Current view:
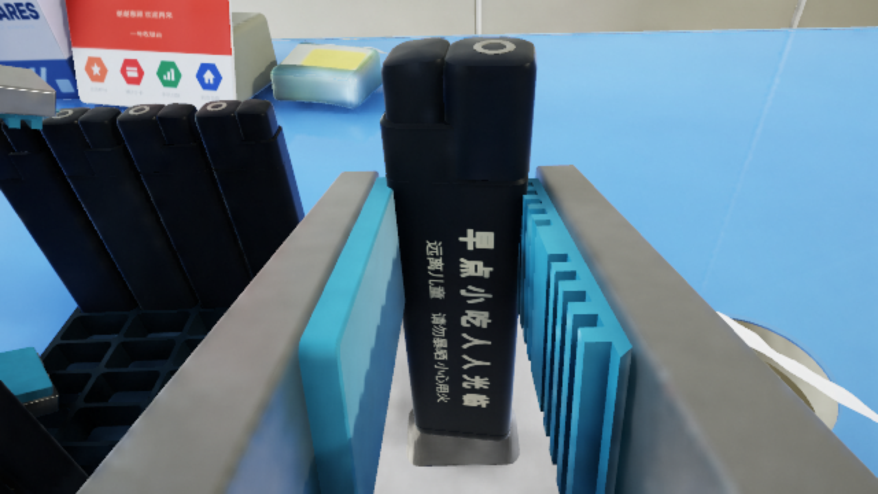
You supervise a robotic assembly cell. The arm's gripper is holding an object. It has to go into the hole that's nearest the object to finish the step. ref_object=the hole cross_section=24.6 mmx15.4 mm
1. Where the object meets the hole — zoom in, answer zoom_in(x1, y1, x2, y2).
zoom_in(250, 94, 650, 494)
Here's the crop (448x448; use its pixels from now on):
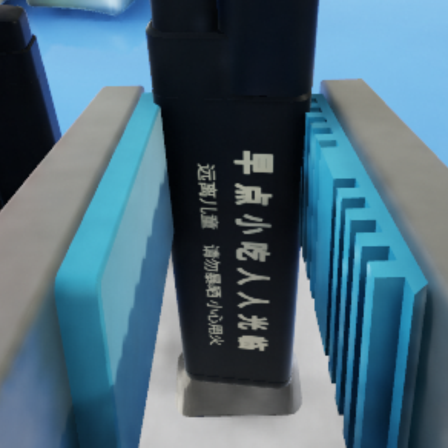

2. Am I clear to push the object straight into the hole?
No. Roll the object 7.4° counterclockwise, as seen from its top. Then guide it straight in.

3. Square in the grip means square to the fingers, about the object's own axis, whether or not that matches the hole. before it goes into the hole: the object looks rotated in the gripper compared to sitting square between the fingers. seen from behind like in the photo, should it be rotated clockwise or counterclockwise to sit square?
counterclockwise

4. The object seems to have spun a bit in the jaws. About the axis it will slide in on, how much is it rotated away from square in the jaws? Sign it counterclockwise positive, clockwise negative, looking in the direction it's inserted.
-7.2°

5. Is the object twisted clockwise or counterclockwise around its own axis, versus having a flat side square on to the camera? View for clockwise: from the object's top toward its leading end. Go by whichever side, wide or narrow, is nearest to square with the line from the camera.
Clockwise

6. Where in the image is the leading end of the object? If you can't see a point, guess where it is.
[239, 362]

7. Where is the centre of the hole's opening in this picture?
[237, 379]

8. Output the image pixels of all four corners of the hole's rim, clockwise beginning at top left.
[178, 348], [295, 345], [304, 414], [174, 417]

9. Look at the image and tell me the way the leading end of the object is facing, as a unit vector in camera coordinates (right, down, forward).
[0.04, 0.79, 0.61]

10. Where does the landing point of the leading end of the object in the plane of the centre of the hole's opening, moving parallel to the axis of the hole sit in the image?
[239, 379]
